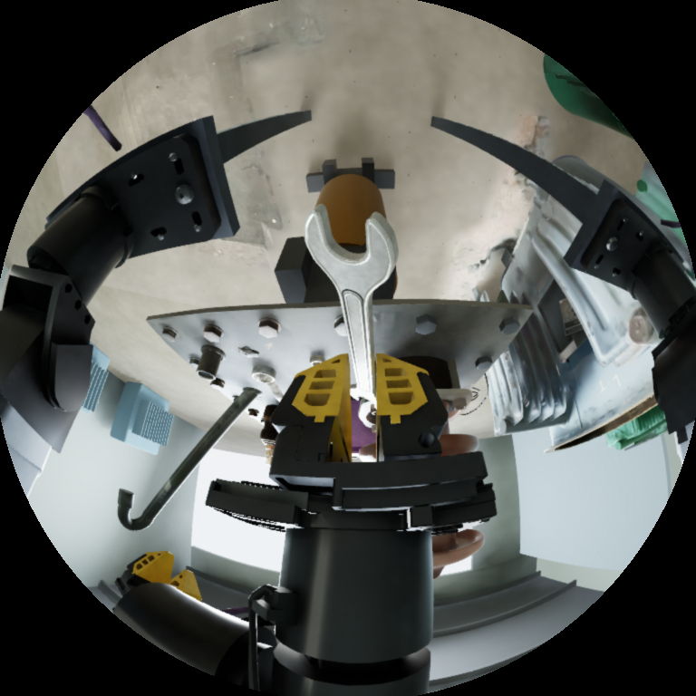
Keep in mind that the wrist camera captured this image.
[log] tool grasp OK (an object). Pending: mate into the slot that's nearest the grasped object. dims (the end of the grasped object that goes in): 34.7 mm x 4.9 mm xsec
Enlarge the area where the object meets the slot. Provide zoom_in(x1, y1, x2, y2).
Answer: zoom_in(270, 310, 450, 490)
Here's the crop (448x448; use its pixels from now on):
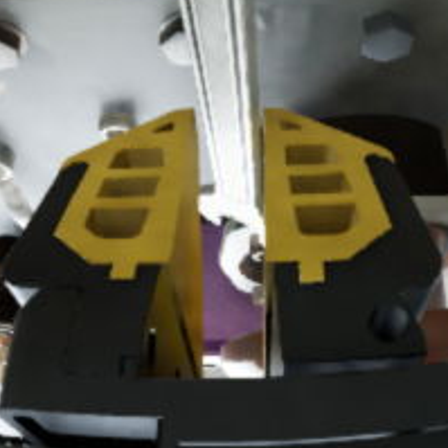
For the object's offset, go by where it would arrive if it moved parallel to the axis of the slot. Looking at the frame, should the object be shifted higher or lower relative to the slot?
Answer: Lower
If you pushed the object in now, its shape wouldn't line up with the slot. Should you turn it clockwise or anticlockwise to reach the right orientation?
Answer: Turn it anticlockwise.
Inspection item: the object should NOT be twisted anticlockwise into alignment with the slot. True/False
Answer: False
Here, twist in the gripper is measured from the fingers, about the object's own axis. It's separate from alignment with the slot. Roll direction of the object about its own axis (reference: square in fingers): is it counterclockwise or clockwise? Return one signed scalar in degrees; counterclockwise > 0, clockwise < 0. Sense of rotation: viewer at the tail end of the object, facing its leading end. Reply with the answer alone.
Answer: -27
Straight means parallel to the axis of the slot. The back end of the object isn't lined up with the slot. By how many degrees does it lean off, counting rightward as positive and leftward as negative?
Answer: -2°
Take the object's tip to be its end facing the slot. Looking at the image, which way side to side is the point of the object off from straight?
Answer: Right
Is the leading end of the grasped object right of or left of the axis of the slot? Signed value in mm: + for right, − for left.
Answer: 7.8
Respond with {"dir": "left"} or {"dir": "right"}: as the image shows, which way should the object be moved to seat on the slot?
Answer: {"dir": "left"}
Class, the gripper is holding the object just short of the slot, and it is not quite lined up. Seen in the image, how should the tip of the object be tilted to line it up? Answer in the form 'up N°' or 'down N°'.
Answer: down 3°
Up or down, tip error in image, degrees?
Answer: Up 3°
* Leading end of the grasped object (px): [242, 230]
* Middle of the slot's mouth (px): [230, 345]
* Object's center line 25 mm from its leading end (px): [240, 207]
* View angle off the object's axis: 17 deg
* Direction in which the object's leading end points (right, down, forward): [0.11, 0.49, 0.86]
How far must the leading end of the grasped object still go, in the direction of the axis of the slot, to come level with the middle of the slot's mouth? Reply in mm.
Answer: Unclear when looking along the axis: roughly 126 to 163 mm. A side view would help.
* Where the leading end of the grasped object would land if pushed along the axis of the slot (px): [243, 313]
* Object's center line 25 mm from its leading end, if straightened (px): [242, 203]
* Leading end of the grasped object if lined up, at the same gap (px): [221, 280]
